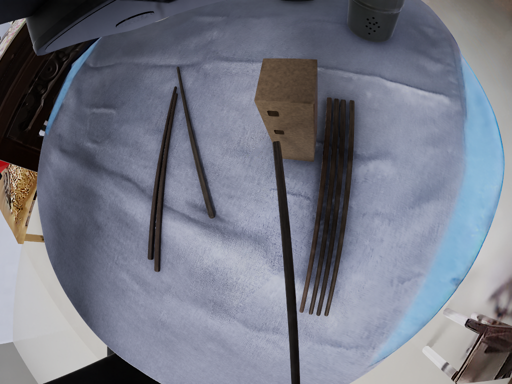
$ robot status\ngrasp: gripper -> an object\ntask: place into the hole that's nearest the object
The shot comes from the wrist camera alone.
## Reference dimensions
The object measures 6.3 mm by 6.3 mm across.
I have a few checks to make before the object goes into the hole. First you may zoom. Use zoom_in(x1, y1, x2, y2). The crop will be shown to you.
zoom_in(240, 80, 340, 180)
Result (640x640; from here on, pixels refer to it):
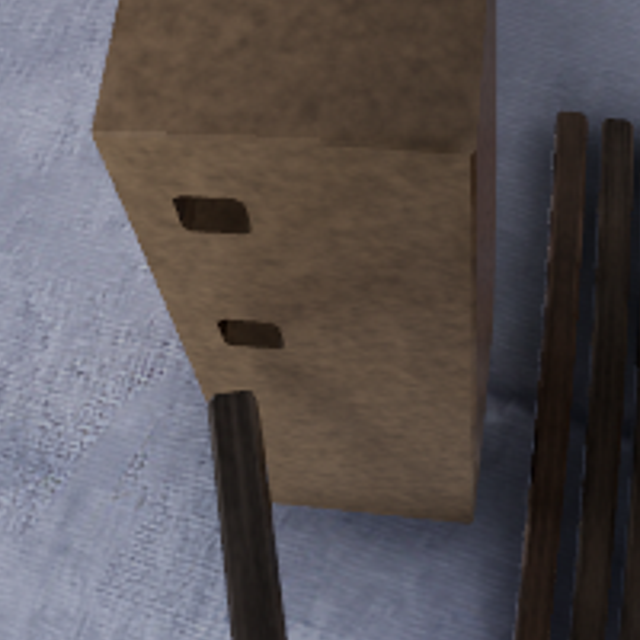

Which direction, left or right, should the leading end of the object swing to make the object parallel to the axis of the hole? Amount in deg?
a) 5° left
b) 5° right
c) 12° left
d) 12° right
d

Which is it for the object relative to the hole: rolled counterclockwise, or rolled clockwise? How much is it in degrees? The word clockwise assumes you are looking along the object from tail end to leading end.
Can't tell exactly from this view: probably between 13° clockwise and 17° counterclockwise. A closer look or another angle would help.

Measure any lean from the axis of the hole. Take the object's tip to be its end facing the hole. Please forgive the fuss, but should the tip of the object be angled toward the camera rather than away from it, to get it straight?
Yes

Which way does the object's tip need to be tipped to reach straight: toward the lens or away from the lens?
Toward the lens, by 17°.

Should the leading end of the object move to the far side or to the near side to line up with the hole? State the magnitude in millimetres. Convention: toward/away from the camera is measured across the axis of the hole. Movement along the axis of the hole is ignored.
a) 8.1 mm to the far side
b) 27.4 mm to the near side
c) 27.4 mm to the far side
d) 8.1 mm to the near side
a

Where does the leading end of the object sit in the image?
[232, 400]

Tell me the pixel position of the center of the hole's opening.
[251, 334]

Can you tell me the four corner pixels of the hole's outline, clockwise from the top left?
[215, 318], [278, 322], [285, 349], [225, 345]

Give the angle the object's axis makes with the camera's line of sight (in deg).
52°

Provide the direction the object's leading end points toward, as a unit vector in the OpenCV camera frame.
[-0.04, -0.89, 0.45]

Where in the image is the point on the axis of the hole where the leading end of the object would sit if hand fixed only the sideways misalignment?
[237, 424]

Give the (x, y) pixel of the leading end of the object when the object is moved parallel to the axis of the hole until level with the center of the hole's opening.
[246, 307]

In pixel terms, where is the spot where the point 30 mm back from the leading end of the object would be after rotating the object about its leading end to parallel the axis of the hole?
[196, 630]

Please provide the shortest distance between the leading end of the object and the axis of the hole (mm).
8.2 mm
